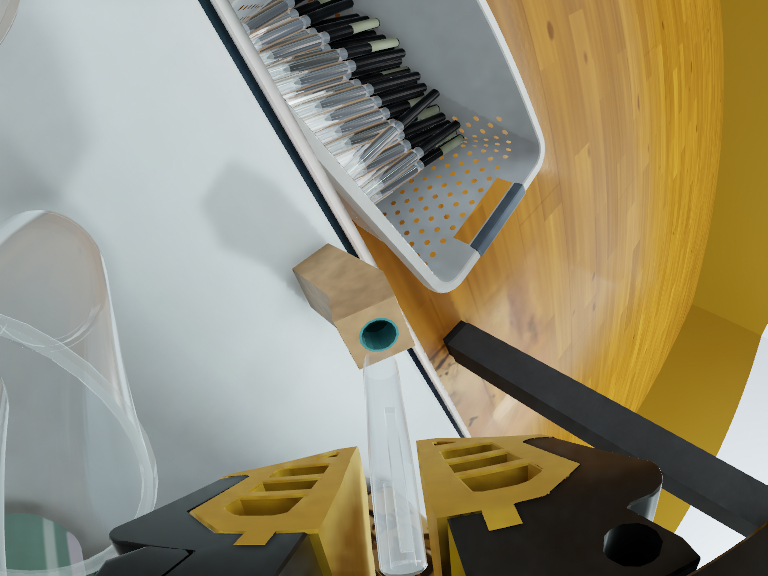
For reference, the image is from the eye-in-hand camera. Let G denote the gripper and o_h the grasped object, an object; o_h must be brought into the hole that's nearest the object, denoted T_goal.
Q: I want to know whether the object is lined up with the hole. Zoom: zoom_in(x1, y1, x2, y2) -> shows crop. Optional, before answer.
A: zoom_in(290, 300, 470, 480)
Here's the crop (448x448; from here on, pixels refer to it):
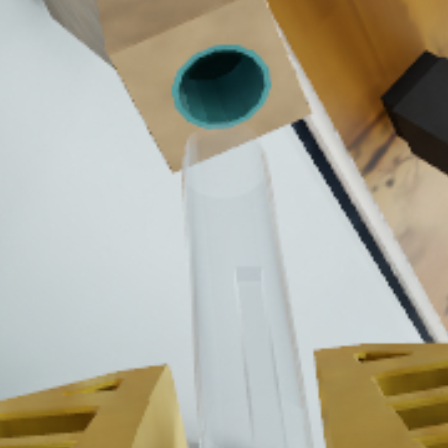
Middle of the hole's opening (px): [221, 88]
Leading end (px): [223, 152]
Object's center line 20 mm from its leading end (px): [235, 256]
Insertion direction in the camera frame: [-0.20, -0.44, 0.87]
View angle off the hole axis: 35°
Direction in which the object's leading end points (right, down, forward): [-0.08, -0.48, 0.87]
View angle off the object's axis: 40°
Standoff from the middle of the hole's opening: 0.0097 m
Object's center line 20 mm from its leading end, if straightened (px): [255, 249]
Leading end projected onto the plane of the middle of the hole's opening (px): [210, 112]
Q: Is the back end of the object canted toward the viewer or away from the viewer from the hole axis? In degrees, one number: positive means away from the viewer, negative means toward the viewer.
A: 0
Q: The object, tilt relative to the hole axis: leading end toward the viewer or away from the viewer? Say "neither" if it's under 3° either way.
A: neither
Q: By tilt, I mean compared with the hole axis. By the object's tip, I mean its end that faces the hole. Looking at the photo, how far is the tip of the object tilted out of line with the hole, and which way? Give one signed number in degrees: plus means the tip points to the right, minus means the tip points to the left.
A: 8°
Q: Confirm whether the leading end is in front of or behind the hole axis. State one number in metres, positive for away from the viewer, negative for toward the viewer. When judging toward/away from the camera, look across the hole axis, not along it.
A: 0.0034
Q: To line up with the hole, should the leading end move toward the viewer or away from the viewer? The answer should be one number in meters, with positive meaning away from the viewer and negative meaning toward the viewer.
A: -0.0034
